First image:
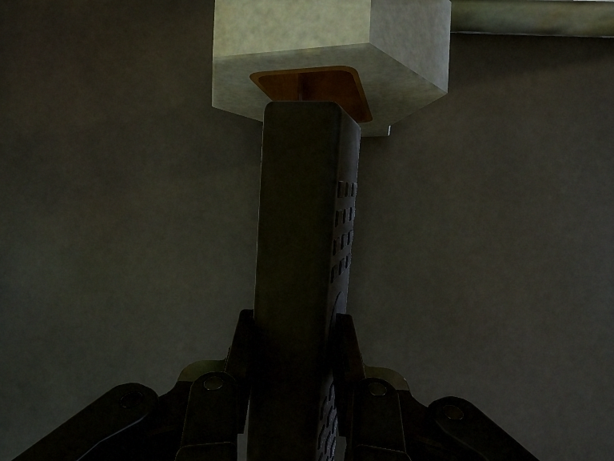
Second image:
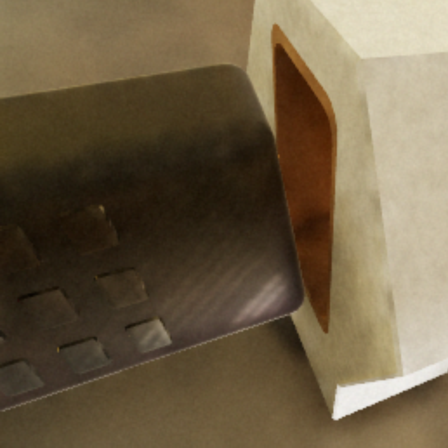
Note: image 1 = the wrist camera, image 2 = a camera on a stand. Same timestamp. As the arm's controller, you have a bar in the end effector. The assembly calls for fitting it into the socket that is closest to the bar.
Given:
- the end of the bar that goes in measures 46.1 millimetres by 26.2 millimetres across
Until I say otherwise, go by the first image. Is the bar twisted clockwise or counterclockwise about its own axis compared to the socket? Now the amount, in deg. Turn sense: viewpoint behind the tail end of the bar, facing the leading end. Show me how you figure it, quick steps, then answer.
Across its leading end, its midline runs from (287, 112) to (350, 112)
Matched to the socket, that would run from (287, 111) to (351, 112)
So it's rolled about 1° counterclockwise
Final answer: Counterclockwise, 1 deg
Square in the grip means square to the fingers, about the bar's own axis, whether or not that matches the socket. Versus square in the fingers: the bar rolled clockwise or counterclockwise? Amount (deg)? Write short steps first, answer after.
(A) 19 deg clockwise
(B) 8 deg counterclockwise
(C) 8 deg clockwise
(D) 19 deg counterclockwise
Across its leading end, its midline runs from (287, 112) to (350, 112)
Square in the fingers, that would run from (285, 109) to (351, 114)
So it's rolled about 19° counterclockwise
Final answer: D
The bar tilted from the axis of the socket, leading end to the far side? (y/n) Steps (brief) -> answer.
If it were straight, the bar would be seen about 72° from end-on
It's seen about 80° from end-on
Its tail end leans 80 - 72 = 8° to the far side, so its leading end points to the near side
Final answer: No
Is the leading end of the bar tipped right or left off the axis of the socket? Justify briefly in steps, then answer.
Leading end at (318, 112)
50 mm back along its center line: (309, 245)
If it were straight, that would be at (312, 247)
The difference has a component of 3.6 px left
At about 2.65 px/mm, that's 3.6 / 2.65 = 1.4 mm
Its tail end leans asin(1.4 / 50) = 2° that way, so its leading end points right
Final answer: Right
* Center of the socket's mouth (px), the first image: (319, 101)
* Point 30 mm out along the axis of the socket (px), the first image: (316, 182)
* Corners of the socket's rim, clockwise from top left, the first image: (253, 76), (350, 69), (368, 120), (299, 123)
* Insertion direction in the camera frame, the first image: [0.04, -1.00, 0.00]
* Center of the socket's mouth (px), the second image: (301, 190)
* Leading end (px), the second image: (280, 192)
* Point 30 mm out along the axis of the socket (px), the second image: (126, 225)
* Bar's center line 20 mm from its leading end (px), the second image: (166, 220)
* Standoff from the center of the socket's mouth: 4.1 mm
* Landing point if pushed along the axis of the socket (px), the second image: (300, 188)
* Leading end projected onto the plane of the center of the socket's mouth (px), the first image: (318, 101)
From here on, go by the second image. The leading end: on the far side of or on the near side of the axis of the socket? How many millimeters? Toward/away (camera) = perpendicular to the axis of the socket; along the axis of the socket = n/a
Near side, 0.1 mm
